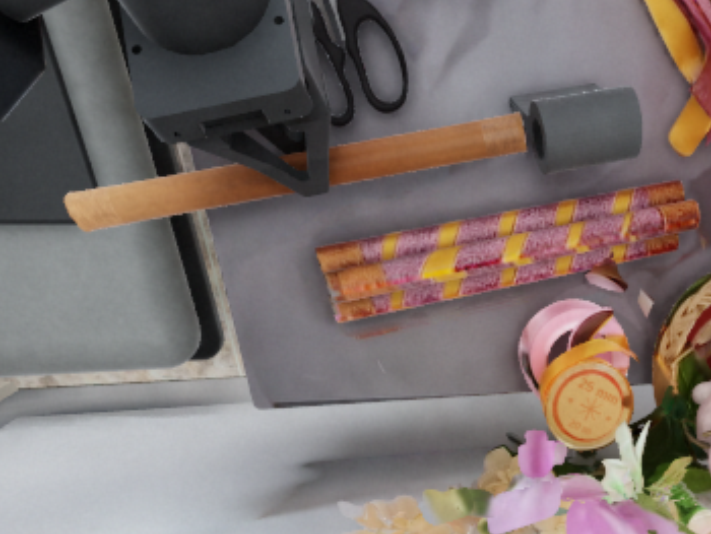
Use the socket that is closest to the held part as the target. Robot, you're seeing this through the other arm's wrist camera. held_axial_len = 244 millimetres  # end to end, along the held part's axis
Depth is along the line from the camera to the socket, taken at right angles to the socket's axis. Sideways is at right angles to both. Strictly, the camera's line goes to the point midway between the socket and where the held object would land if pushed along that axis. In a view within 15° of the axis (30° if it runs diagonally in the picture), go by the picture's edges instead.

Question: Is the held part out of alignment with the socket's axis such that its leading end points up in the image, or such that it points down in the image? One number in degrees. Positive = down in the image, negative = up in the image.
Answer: -0.5

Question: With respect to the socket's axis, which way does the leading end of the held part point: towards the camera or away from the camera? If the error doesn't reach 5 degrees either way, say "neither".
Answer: Towards

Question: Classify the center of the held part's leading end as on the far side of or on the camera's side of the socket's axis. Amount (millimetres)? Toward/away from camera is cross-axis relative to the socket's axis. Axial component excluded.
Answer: Unclear from this view: probably between 17.0 mm to the camera's side and 3.0 mm to the far side. I'd look again from closer, or from another side.
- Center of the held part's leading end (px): (524, 131)
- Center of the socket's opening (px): (538, 138)
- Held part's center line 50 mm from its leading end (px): (435, 148)
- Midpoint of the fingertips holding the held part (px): (314, 176)
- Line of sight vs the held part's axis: 86.1 degrees
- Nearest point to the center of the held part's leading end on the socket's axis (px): (523, 141)
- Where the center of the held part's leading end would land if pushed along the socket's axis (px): (538, 129)
